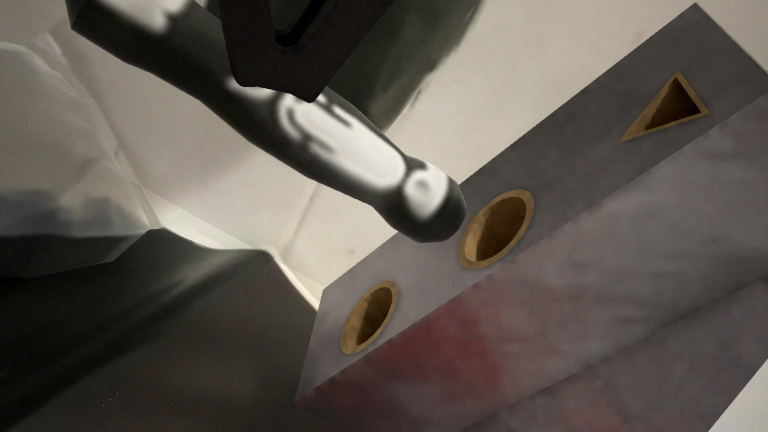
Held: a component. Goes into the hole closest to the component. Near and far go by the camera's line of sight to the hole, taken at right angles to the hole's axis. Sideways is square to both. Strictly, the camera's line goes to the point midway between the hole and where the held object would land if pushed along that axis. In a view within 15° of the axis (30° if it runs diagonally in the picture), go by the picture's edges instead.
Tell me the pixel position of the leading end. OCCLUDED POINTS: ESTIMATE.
[447, 219]
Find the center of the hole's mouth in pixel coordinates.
[494, 228]
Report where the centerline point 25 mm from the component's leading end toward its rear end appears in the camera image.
[380, 174]
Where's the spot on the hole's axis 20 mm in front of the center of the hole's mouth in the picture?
[444, 184]
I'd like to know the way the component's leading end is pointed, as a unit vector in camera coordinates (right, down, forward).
[0.75, 0.47, 0.47]
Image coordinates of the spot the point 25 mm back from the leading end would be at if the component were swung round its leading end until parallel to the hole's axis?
[382, 163]
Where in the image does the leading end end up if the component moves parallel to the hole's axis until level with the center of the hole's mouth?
[474, 242]
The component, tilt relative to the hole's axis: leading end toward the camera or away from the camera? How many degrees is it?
8° away
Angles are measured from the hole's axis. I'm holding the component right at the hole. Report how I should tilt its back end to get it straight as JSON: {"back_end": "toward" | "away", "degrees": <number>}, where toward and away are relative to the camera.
{"back_end": "away", "degrees": 8}
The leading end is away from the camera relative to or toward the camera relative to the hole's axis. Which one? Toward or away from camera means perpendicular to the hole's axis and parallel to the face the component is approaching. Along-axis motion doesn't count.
Away
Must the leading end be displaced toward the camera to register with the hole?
Yes
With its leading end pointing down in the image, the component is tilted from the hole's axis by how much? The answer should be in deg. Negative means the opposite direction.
-5
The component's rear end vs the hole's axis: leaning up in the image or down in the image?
Down
